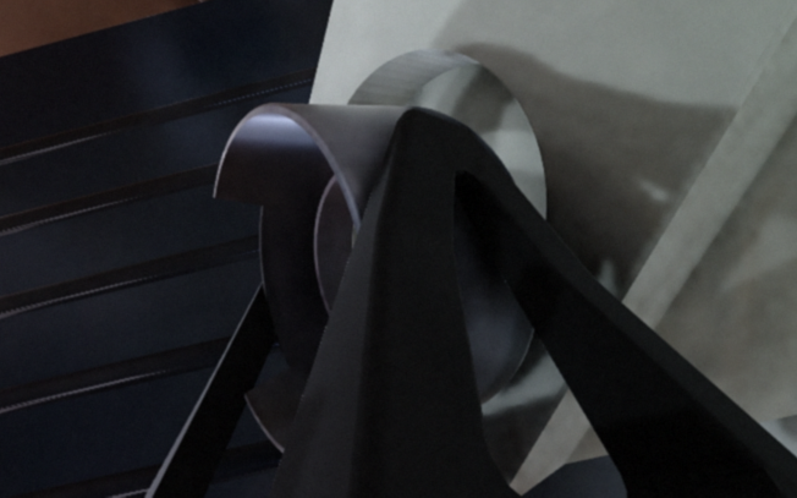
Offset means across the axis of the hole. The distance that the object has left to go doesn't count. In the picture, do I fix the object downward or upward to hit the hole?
Fix it upward in the picture.

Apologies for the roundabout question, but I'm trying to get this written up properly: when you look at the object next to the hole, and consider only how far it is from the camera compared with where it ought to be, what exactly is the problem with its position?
It's too close to the camera

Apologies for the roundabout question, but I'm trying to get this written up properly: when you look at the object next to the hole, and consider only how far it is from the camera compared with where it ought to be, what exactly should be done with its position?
Move it farther from the camera

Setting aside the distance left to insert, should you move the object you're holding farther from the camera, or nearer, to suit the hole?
Farther

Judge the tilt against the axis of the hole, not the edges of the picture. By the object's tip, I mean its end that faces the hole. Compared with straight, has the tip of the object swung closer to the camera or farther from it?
closer

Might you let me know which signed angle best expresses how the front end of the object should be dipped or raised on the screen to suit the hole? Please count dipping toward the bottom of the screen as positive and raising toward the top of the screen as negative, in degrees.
+1.7°

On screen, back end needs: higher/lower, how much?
Higher, 1.7°
